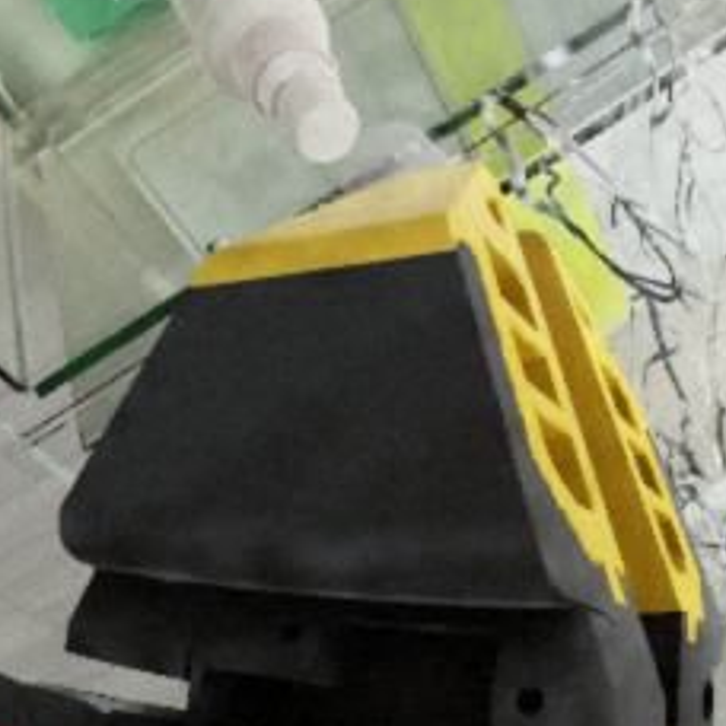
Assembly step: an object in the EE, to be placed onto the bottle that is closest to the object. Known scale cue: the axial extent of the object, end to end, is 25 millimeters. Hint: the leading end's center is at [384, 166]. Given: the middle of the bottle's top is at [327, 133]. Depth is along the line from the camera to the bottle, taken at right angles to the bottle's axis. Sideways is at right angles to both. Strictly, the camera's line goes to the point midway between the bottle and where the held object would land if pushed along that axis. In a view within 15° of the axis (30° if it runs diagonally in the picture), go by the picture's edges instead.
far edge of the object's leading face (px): [404, 196]
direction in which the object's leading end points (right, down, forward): [-0.50, -0.48, 0.72]
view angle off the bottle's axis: 33 degrees
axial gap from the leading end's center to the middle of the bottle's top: 18.1 mm
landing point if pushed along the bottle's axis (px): [348, 118]
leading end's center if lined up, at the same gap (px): [361, 184]
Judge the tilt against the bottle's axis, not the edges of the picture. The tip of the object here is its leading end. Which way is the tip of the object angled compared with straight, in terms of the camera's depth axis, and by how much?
Toward the camera, 6°
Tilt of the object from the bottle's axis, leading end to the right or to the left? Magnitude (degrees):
left, 5 degrees
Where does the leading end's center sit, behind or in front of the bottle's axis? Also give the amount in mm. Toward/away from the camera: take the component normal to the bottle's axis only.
in front, 0.1 mm
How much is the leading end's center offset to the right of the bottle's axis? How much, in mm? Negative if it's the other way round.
4.7
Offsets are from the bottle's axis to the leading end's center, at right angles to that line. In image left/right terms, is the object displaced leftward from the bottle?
No
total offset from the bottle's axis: 4.7 mm
